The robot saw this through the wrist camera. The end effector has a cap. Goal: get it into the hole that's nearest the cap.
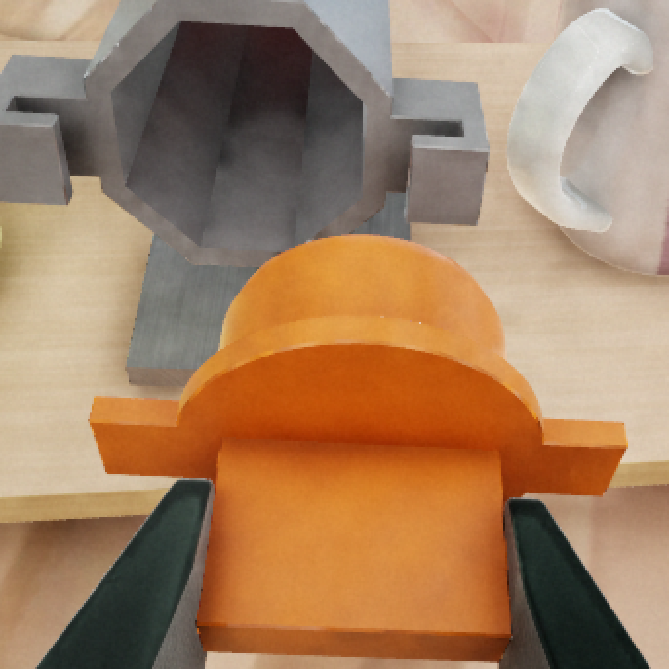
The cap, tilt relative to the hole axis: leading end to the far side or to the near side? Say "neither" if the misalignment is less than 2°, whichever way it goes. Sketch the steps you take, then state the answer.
Leading end at (364, 328)
30 mm back along its center line: (358, 517)
If it were straight, that would be at (364, 495)
The difference has a component of 25.3 px to the far side
At about 5.41 px/mm, that's 25.3 / 5.41 = 4.7 mm
Its tail end leans asin(4.7 / 30) = 9° that way, so its leading end points to the near side
So: Near side
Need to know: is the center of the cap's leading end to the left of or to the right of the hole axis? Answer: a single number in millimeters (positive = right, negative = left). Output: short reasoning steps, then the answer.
Leading end at (364, 328), hole at (242, 148)
Gap along the axis ≈ 38.6 mm
Pushed straight in, it lands at (364, 181)
Its miss has a component of 125.0 px right
Scale that way ≈ 6.07 px/mm
Offset = 125.0 / 6.07 = 20.6 mm
So: 20.6
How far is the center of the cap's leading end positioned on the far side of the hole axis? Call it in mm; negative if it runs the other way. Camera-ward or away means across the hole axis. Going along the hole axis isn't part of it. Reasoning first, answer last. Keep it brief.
Leading end at (364, 328), hole at (242, 148)
Gap along the axis ≈ 38.6 mm
Pushed straight in, it lands at (364, 181)
Its miss has a component of 18.0 px to the far side
Scale that way ≈ 5.39 px/mm
Offset = 18.0 / 5.39 = 3.3 mm
So: 3.3
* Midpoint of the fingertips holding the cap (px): (359, 519)
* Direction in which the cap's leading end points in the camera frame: [0.01, -0.81, 0.58]
